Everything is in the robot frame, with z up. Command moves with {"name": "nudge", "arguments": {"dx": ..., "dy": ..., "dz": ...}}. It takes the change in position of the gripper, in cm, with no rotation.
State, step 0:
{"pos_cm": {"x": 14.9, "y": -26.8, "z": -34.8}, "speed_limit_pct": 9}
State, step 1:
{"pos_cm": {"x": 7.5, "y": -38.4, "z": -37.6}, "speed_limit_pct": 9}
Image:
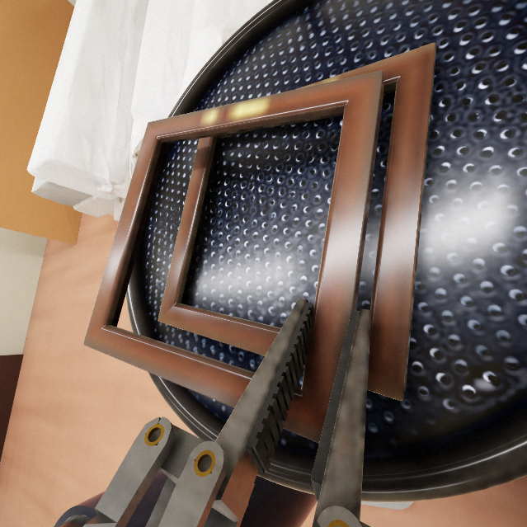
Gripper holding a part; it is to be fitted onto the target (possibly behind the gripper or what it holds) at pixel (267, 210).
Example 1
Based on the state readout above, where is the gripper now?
{"x": 7.5, "y": -38.4, "z": -37.6}
